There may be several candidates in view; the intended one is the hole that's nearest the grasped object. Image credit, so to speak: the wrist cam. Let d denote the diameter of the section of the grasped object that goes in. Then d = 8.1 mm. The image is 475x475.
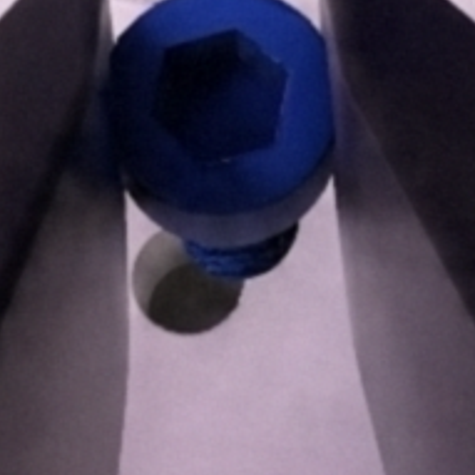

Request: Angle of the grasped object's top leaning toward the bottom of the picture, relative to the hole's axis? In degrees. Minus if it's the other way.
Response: 1.1

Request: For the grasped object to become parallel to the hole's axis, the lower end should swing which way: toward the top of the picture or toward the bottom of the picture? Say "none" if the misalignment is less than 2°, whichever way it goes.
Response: none

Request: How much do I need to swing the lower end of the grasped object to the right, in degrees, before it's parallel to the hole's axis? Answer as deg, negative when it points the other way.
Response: 0.2

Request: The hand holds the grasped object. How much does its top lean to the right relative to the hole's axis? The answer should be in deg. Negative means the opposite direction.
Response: 0.2

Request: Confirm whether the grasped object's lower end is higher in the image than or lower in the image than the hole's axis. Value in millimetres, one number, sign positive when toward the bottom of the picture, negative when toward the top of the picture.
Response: 1.9

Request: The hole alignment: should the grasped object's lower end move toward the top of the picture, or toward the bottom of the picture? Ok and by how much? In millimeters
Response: up, 1.9 mm
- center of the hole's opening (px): [188, 277]
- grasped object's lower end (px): [238, 219]
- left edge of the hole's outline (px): [133, 278]
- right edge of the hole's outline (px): [243, 277]
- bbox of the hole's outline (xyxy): [133, 223, 243, 333]
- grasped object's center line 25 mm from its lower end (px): [222, 113]
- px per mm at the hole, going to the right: 12.2
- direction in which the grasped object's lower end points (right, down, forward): [0.04, 0.39, 0.92]
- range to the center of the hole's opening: 14.5 cm

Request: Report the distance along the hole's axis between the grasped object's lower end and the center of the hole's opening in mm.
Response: Can't tell exactly from nearly end-on: about 20 to 36 mm. A look from the side would help.
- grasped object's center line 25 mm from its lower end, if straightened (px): [221, 104]
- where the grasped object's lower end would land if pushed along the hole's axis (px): [250, 300]
